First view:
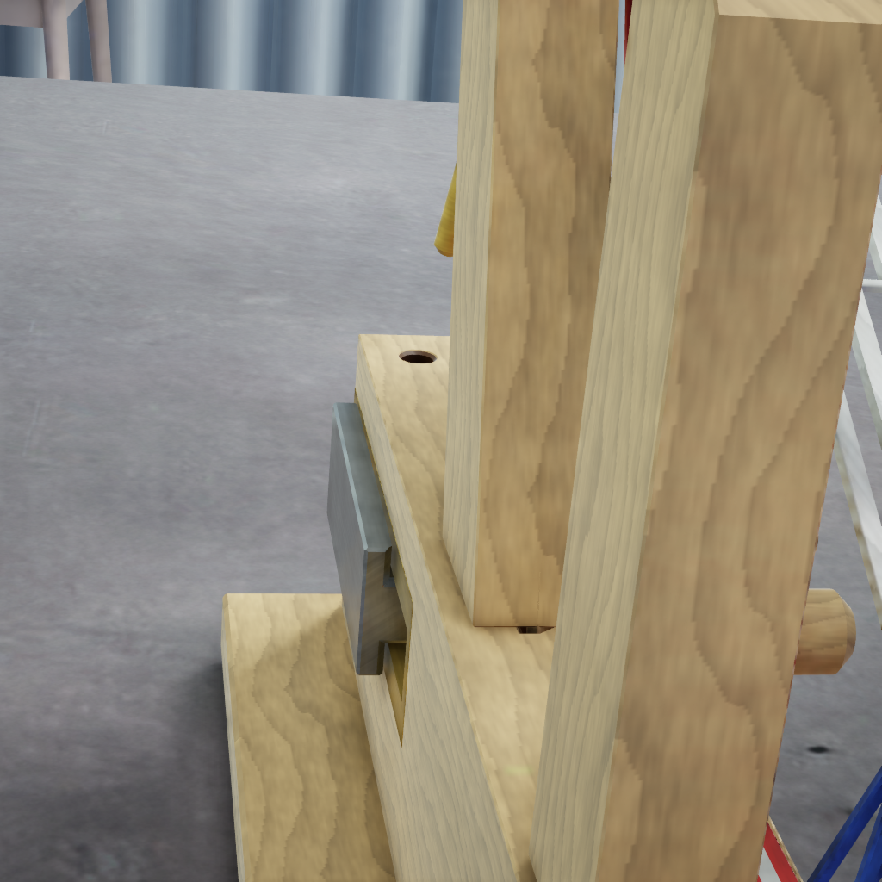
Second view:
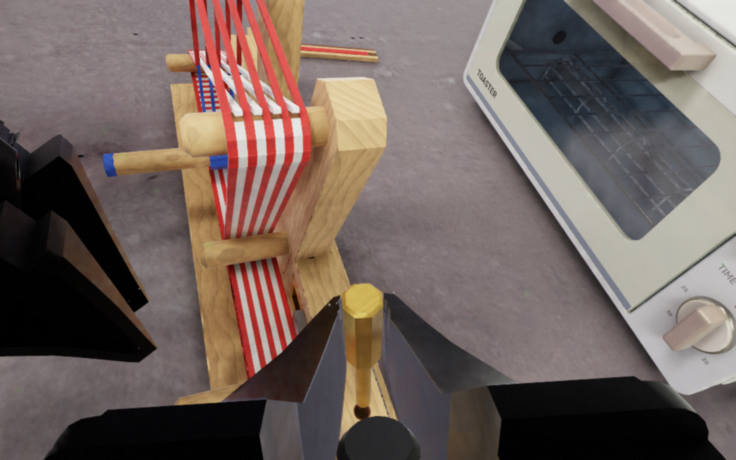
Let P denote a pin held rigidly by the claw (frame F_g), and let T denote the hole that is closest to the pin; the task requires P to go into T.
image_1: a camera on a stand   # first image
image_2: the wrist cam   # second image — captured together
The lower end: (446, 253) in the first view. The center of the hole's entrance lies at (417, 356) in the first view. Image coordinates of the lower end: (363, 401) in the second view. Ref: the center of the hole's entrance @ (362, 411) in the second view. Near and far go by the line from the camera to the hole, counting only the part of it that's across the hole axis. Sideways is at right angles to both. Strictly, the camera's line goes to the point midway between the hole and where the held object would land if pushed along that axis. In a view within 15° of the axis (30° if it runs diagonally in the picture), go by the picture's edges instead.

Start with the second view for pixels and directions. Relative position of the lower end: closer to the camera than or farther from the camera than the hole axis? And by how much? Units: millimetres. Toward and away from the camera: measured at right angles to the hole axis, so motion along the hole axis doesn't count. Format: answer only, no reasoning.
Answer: 4.5 mm closer
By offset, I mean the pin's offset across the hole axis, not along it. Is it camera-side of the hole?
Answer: Yes.
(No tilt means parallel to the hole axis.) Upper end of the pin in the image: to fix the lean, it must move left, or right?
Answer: right
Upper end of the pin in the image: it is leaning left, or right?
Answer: left
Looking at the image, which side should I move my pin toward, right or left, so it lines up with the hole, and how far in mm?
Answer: Right, 1.7 mm
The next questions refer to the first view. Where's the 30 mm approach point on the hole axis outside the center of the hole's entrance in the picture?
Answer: (428, 215)
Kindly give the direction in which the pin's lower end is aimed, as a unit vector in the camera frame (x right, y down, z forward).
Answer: [-0.25, 0.85, 0.45]
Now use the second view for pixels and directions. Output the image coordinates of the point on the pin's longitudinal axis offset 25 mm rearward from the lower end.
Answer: (363, 375)
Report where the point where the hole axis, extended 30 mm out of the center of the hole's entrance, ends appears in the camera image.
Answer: (376, 387)
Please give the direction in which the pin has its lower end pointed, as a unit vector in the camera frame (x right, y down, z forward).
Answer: [0.00, 0.67, 0.75]
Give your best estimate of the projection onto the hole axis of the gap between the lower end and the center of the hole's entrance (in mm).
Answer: 21.7
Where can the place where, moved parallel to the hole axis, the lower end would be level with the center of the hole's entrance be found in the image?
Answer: (353, 417)
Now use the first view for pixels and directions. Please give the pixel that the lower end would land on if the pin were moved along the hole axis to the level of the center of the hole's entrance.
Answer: (438, 354)
